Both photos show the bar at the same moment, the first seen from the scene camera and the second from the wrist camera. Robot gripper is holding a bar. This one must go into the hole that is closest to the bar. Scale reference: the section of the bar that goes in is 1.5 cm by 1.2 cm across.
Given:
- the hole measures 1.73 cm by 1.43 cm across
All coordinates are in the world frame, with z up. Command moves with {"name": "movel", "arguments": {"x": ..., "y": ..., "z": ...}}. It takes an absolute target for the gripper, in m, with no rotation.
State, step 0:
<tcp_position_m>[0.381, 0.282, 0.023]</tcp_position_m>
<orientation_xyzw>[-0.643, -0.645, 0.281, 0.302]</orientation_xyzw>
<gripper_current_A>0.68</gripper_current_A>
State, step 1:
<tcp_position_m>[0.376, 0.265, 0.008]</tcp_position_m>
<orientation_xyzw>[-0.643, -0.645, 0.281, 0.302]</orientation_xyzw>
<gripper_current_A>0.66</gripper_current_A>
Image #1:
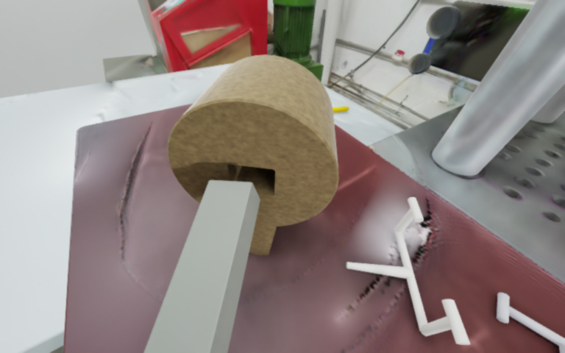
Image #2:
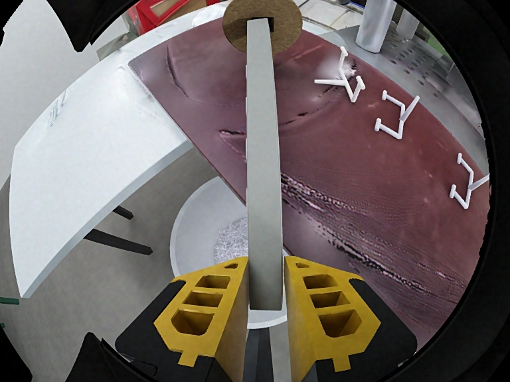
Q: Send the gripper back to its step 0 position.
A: {"name": "movel", "arguments": {"x": 0.381, "y": 0.282, "z": 0.023}}
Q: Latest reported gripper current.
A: 0.66 A
